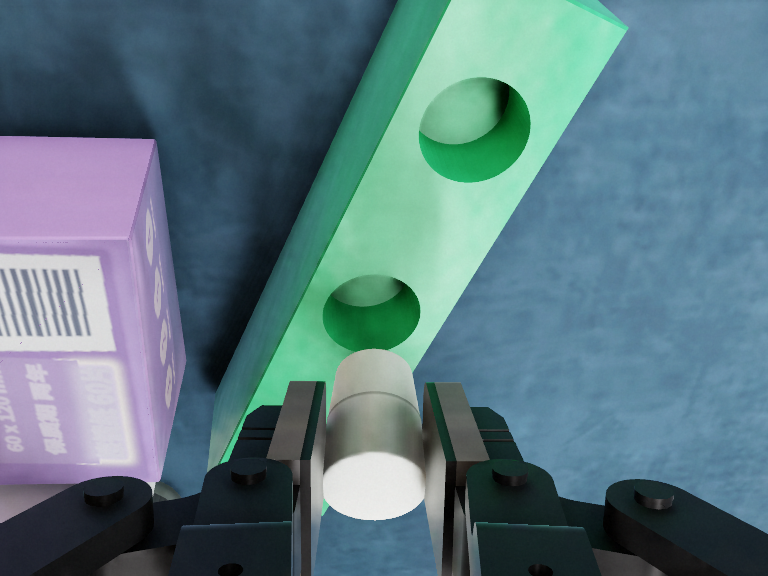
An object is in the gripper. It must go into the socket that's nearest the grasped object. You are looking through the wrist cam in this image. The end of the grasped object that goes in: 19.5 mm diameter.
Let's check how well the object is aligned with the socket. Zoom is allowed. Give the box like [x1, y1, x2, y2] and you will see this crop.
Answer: [210, 190, 520, 500]
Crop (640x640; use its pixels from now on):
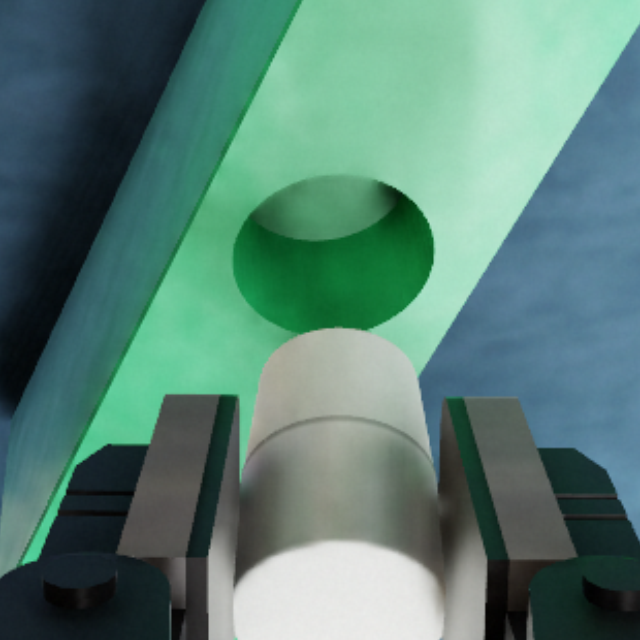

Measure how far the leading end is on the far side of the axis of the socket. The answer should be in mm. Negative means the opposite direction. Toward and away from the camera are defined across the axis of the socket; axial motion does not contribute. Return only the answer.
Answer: +8

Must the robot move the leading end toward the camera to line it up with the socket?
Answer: yes

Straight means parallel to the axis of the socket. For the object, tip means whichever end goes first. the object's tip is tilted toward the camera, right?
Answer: yes

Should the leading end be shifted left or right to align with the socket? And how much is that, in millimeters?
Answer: right, 1 mm

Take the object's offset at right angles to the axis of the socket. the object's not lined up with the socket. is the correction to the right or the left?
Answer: to the right

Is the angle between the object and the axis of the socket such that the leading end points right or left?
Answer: right

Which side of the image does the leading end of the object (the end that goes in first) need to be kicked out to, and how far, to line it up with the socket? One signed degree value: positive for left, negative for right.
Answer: 5°
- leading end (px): (338, 383)
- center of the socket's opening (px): (334, 258)
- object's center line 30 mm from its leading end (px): (338, 617)
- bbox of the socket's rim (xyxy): [232, 174, 434, 336]
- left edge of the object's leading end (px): (259, 389)
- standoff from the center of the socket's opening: 11 mm
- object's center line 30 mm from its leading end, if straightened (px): (368, 605)
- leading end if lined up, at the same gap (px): (343, 324)
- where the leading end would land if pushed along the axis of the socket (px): (329, 316)
